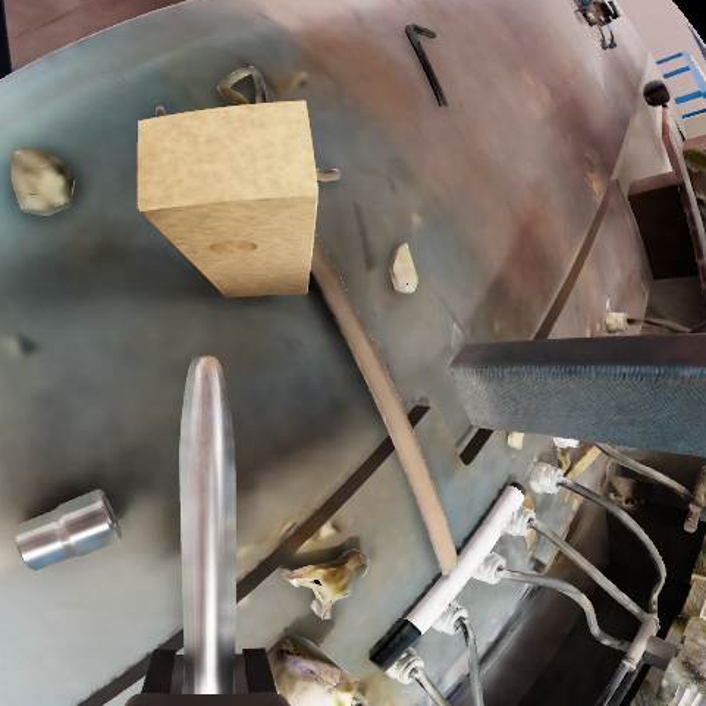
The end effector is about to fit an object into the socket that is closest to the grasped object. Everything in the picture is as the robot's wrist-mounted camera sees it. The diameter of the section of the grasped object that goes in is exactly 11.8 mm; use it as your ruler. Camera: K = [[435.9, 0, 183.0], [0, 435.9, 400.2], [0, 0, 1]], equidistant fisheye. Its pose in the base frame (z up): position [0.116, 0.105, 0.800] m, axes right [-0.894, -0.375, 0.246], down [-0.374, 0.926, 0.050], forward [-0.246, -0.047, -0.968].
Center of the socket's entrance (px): [232, 247]
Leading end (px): [205, 357]
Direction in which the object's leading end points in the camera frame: [-0.01, -1.00, 0.04]
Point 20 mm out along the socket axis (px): [235, 322]
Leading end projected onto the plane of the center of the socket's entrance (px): [201, 250]
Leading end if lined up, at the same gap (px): [236, 356]
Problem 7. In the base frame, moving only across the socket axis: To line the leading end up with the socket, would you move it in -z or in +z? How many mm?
5 mm +z
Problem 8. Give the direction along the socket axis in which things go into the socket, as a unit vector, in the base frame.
[0.41, -0.91, 0.00]
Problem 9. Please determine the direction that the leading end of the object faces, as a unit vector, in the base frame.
[0.38, -0.92, -0.09]
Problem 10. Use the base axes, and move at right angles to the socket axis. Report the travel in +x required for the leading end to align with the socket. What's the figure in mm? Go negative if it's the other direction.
-6
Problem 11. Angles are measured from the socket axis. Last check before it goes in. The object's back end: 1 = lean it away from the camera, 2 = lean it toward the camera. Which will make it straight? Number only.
1
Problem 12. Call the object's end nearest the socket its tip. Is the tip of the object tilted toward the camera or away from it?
away
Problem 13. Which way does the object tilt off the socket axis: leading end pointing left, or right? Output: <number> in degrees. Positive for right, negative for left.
0.2
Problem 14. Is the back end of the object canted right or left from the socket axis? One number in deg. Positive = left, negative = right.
0.2
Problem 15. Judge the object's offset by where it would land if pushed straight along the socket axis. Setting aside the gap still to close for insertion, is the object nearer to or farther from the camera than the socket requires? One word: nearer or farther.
farther
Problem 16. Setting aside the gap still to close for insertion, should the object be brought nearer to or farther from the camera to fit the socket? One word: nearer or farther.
nearer
